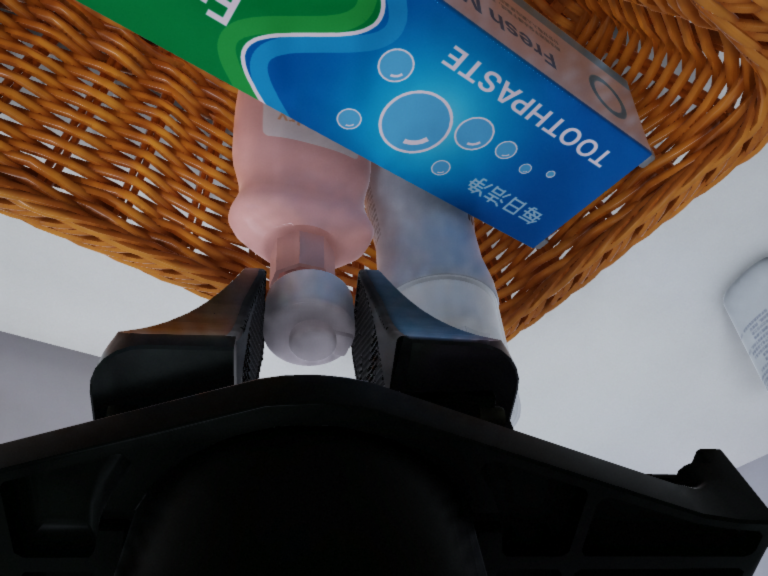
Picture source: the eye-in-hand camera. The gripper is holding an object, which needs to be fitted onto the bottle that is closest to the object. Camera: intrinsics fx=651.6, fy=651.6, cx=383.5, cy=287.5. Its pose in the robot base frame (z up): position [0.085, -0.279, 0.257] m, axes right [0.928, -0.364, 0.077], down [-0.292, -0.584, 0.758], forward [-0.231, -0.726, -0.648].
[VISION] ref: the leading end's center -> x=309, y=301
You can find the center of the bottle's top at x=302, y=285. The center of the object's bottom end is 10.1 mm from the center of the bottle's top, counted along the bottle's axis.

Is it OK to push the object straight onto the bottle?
No. Swing the object's rear end 10° to the far side, pivoting on its leading end. Move the object 2.2 mm left and 4.3 mm to the far side. Then guide it straight on.

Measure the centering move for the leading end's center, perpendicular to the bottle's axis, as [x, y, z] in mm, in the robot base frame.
[-3.9, -2.8, 0.0]

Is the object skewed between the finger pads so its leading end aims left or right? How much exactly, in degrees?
1° left

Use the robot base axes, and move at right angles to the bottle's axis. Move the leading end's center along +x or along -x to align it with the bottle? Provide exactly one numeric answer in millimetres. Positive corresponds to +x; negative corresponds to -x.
-3.9

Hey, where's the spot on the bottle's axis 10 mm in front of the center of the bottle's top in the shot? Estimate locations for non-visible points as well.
x=302, y=310

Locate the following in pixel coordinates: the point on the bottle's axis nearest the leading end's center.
x=302, y=310

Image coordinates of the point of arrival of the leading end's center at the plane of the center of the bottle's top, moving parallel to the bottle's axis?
x=309, y=275
